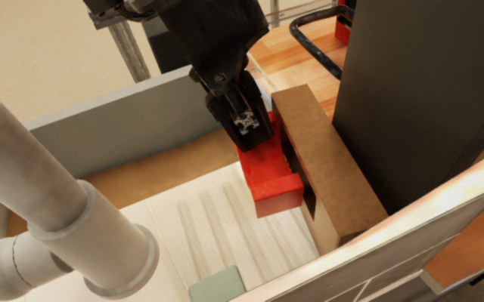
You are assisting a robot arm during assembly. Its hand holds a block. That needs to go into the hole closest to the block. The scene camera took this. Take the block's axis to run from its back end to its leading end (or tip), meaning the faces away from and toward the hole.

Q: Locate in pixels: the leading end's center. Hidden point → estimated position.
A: [286, 156]

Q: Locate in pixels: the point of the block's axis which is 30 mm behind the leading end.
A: [243, 169]

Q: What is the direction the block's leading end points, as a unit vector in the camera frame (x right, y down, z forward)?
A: [0.96, -0.27, 0.05]

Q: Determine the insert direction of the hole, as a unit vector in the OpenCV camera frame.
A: [0.96, -0.26, 0.05]

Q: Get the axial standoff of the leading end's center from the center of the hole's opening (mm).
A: 1.4 mm

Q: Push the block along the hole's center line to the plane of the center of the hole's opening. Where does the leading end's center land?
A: [288, 156]

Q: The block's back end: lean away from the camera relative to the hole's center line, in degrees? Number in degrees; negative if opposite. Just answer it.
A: 0.0

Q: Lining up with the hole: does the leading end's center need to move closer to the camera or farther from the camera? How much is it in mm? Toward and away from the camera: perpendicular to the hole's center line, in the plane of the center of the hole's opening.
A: Can't tell exactly from this view: probably between 17.0 mm closer and 4.0 mm closer. A closer look or another angle would help.

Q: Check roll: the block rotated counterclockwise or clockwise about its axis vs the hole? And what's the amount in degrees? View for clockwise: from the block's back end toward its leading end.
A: clockwise, 6.1°

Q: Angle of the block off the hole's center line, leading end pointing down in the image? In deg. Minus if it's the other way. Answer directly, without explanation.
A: -0.4
